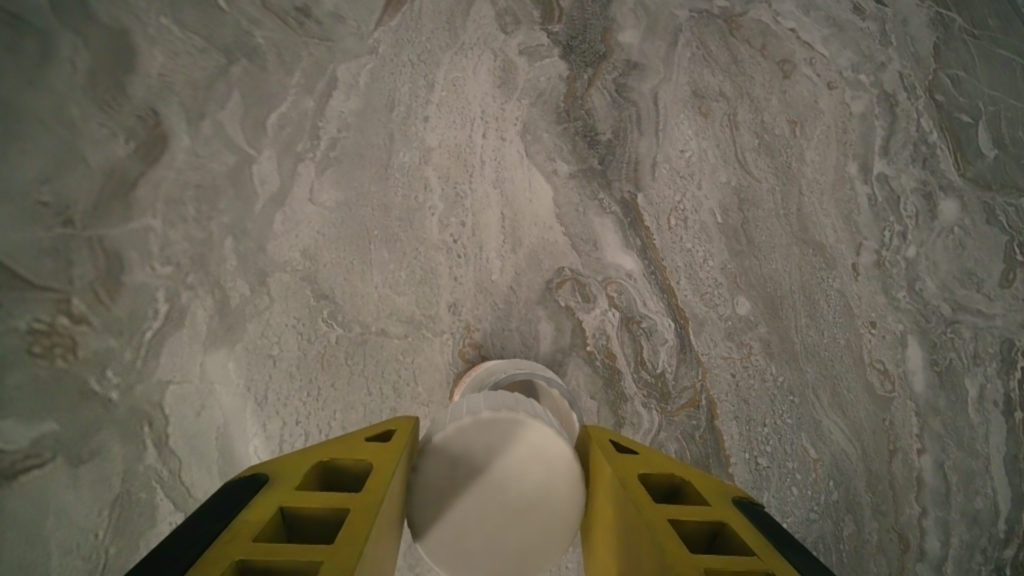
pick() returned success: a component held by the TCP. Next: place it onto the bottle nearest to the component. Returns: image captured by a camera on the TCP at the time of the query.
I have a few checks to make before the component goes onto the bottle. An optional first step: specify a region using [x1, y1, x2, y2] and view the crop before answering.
[280, 196, 660, 576]
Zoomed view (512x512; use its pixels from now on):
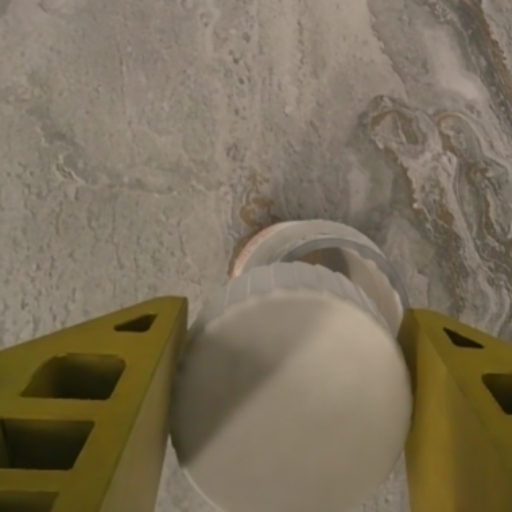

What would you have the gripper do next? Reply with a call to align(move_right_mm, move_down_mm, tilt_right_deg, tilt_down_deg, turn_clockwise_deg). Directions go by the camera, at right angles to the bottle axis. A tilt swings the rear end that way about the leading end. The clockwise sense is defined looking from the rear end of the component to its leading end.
align(10.9, -6.7, 3, -11, 0)
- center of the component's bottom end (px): [288, 368]
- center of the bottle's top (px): [333, 321]
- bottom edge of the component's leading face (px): [286, 475]
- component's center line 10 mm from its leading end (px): [291, 394]
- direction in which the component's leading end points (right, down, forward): [-0.09, -0.01, 1.00]
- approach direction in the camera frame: [-0.15, 0.18, 0.97]

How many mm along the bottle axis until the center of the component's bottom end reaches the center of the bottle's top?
Can't tell exactly when looking along the axis: probably 0 to 13 mm. A side view would settle it.
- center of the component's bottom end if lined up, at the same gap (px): [343, 330]
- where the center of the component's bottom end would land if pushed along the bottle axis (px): [283, 355]
